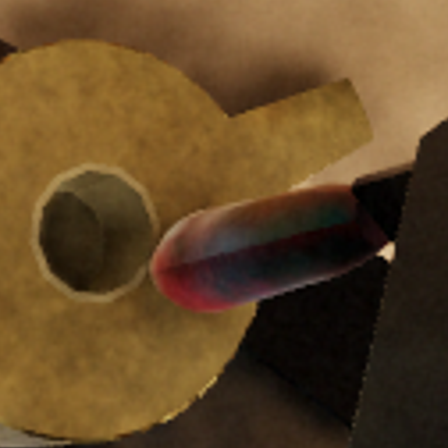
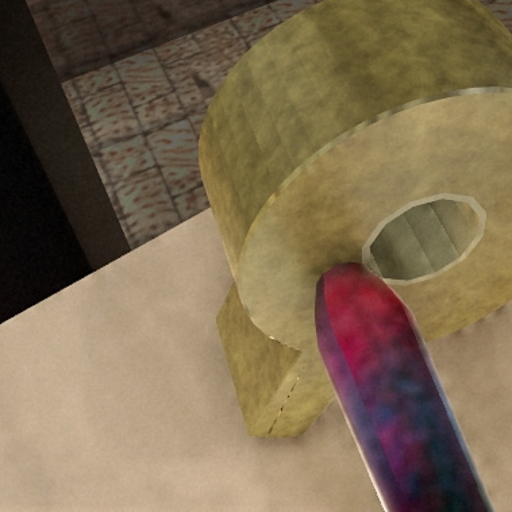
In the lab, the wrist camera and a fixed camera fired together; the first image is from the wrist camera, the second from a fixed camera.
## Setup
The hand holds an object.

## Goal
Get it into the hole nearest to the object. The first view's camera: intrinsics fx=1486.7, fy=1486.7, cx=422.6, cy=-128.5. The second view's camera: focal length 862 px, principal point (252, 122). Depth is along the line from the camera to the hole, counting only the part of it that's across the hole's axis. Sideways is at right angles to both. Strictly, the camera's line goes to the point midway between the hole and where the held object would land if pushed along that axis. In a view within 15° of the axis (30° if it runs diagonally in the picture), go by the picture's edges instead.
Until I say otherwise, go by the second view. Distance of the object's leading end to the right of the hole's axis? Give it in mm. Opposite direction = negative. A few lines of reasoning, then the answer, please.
Leading end at (343, 280), hole at (424, 241)
Gap along the axis ≈ 1.1 mm
Pushed straight in, it lands at (341, 276)
Its miss has a component of 89.9 px to the left
Scale that way ≈ 5.83 px/mm
Offset = 89.9 / 5.83 = 15.4 mm
=> -15.4
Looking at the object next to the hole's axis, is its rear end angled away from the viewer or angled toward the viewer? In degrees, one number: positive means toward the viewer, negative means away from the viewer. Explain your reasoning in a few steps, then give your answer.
If it were straight, the object would be seen about 56° from end-on
It's seen about 56° from end-on
Its rear end leans 56 - 56 = 0°
=> 0
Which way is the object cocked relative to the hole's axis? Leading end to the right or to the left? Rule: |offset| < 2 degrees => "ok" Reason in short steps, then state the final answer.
Leading end at (343, 280)
30 mm back along its center line: (411, 441)
If it were straight, that would be at (412, 439)
The difference has a component of 2.2 px to the left
At about 6.83 px/mm, that's 2.2 / 6.83 = 0.3 mm
Its rear end leans asin(0.3 / 30) = 1° that way, so its leading end points to the right
=> ok
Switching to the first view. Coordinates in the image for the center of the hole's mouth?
(96, 232)
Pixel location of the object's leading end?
(176, 269)
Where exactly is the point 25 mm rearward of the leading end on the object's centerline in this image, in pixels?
(250, 250)
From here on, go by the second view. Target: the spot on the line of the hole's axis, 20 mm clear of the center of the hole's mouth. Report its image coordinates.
(476, 336)
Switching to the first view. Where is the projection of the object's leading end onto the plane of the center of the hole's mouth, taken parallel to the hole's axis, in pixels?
(173, 270)
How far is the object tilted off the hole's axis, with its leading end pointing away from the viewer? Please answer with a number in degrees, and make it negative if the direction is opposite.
-1
